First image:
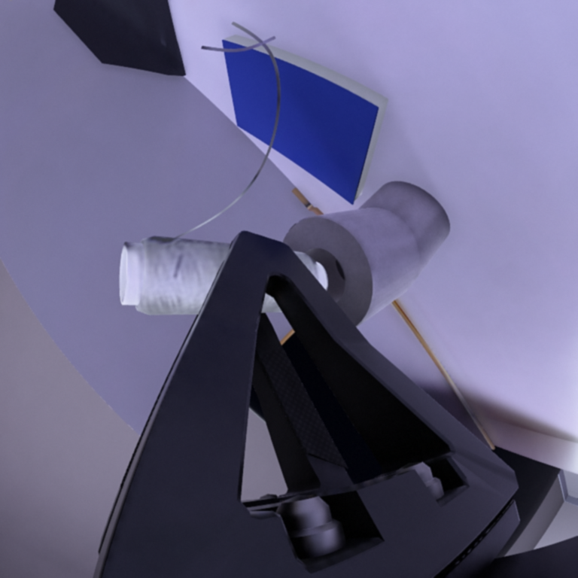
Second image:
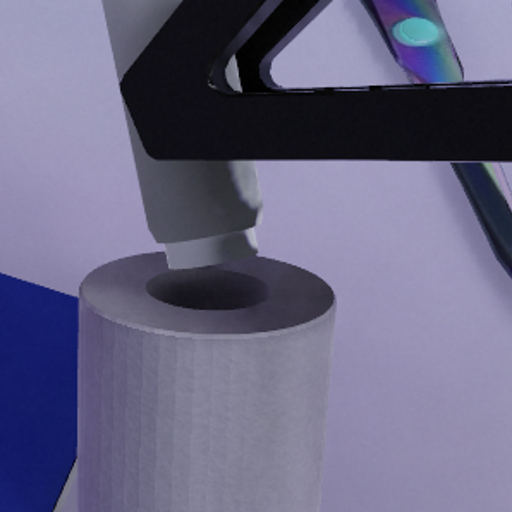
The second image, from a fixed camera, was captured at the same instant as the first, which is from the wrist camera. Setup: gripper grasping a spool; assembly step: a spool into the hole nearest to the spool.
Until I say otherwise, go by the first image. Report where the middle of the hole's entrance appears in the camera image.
[320, 277]
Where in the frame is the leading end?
[312, 283]
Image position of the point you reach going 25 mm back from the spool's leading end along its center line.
[244, 279]
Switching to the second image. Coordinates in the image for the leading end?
[213, 261]
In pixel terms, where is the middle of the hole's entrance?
[208, 288]
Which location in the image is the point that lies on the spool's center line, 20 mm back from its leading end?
[189, 136]
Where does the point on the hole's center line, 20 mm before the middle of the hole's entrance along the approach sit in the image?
[214, 167]
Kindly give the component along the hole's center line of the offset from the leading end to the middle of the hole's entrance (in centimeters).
0.48
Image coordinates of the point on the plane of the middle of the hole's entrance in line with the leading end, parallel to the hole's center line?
[212, 289]
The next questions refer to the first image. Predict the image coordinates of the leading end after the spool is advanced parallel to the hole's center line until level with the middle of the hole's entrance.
[321, 279]
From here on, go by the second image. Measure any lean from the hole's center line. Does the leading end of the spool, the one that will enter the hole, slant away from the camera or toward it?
toward
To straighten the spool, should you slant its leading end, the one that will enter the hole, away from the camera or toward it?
away
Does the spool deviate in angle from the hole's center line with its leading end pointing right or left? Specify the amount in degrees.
14° right
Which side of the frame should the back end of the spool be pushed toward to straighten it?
Right
